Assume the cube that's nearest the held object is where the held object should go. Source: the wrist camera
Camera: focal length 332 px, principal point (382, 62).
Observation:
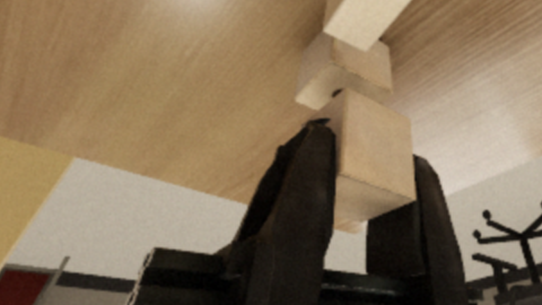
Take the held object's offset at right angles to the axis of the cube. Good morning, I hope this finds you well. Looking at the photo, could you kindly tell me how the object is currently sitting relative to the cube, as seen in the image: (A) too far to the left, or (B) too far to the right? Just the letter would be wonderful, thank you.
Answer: B

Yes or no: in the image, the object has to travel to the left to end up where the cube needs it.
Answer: Yes

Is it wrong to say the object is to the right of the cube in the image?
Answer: No

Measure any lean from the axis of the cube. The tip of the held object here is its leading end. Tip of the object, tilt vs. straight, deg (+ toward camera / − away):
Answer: 3°

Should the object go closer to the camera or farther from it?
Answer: Farther

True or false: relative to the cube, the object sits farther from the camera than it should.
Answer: False

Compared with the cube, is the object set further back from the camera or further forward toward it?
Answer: Further forward
